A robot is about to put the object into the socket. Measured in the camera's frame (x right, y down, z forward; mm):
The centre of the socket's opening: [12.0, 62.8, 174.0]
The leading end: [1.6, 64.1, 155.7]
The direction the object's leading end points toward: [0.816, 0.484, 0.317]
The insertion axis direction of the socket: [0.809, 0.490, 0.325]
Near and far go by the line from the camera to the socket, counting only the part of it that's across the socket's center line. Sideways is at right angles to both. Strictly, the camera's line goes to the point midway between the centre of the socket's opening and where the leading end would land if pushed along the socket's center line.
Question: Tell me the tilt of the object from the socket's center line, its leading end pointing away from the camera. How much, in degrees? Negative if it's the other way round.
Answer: -0.6

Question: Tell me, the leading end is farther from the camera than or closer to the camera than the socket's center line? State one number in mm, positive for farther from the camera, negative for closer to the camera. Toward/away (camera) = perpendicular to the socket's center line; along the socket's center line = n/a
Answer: -11.6

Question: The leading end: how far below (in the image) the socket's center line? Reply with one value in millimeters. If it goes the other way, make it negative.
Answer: 11.0
